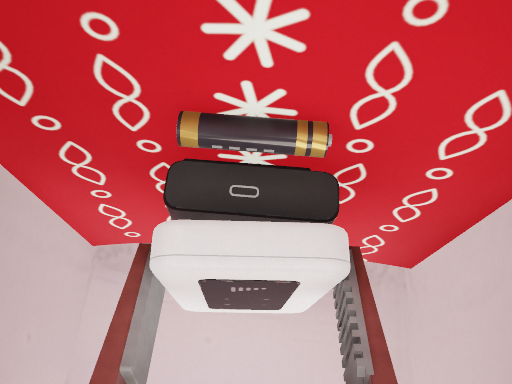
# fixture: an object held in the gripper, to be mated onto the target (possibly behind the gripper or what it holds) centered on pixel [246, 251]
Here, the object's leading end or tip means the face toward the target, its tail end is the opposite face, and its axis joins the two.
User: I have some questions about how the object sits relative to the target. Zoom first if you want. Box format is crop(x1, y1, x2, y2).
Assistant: crop(110, 90, 400, 380)
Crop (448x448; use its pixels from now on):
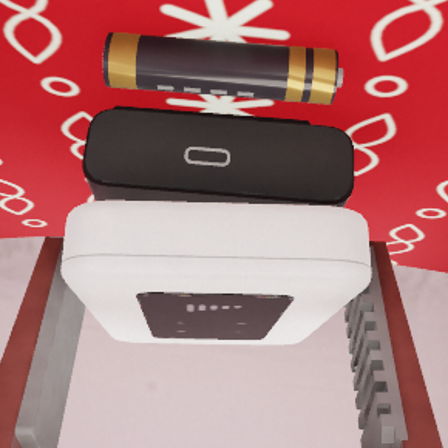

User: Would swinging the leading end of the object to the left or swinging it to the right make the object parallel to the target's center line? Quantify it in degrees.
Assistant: 4° right

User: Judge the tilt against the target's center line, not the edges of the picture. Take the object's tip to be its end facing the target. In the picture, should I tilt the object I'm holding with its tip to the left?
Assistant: No

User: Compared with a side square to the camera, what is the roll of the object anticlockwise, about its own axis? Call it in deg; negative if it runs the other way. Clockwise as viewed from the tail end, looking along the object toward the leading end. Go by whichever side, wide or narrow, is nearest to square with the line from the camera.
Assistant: -1

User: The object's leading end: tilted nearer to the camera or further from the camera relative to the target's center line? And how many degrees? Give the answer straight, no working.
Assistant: 1° nearer

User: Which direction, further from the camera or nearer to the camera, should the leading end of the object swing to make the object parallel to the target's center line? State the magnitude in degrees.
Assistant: 1° further

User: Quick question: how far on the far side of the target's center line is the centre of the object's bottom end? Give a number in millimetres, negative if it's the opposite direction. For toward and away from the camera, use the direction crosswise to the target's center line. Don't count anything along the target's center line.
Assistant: -3.5

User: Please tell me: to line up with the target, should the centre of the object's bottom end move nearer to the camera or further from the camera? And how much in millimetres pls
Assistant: 3.5 mm further
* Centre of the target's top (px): (211, 248)
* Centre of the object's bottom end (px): (212, 262)
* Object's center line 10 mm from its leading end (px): (211, 303)
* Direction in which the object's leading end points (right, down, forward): [0.01, -0.92, 0.39]
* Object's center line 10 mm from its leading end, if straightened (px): (208, 303)
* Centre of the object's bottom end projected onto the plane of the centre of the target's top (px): (214, 245)
